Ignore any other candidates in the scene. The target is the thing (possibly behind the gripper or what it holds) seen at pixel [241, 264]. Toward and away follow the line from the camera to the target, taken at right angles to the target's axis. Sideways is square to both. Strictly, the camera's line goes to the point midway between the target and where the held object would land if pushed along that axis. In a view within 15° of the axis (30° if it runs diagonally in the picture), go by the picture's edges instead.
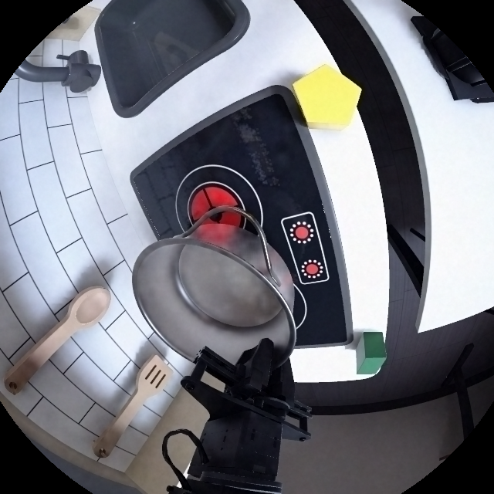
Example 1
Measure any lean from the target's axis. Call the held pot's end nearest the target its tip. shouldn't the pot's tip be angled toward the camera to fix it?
yes
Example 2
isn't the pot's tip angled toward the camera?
no
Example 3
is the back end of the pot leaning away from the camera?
no
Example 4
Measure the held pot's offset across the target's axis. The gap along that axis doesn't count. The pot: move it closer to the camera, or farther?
Farther
